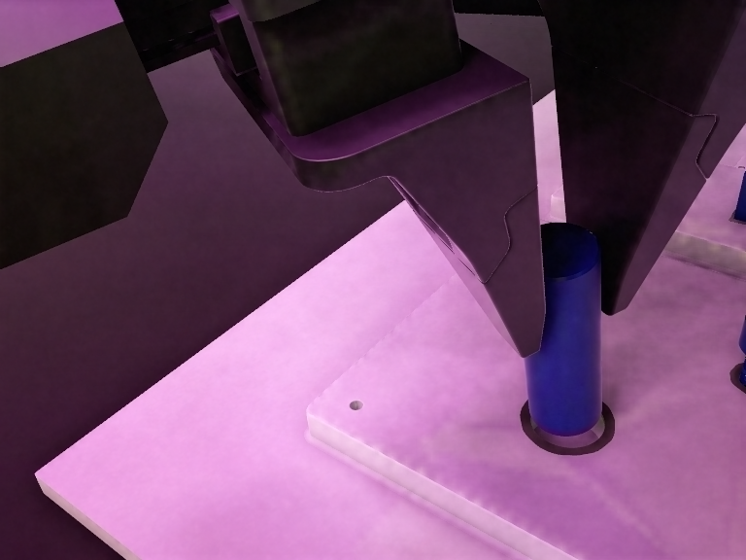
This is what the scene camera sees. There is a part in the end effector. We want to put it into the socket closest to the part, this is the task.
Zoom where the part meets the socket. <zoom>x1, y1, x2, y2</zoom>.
<zoom>356, 160, 746, 550</zoom>
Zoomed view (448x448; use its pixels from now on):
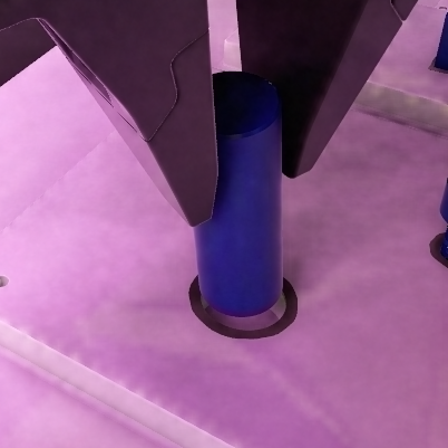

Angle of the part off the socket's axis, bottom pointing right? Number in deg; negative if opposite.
5

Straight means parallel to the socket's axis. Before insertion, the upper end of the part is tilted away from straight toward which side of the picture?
Left

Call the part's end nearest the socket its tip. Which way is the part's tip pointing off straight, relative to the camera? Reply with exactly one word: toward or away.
away

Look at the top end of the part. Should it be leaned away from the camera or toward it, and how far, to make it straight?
Away from the camera, 10 degrees

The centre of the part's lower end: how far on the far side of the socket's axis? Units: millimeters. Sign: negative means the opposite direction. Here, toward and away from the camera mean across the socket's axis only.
-3.2

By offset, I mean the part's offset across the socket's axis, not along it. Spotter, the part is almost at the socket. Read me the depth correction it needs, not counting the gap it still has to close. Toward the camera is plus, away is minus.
-3.2 mm
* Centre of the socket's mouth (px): (243, 298)
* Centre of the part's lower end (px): (240, 284)
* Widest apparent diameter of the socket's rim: 86 px
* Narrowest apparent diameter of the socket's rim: 60 px
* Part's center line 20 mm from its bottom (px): (237, 219)
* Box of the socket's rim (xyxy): [200, 269, 286, 330]
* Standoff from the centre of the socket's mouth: 7.1 mm
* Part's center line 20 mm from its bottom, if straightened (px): (247, 206)
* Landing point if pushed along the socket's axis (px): (238, 309)
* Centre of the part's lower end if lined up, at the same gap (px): (245, 273)
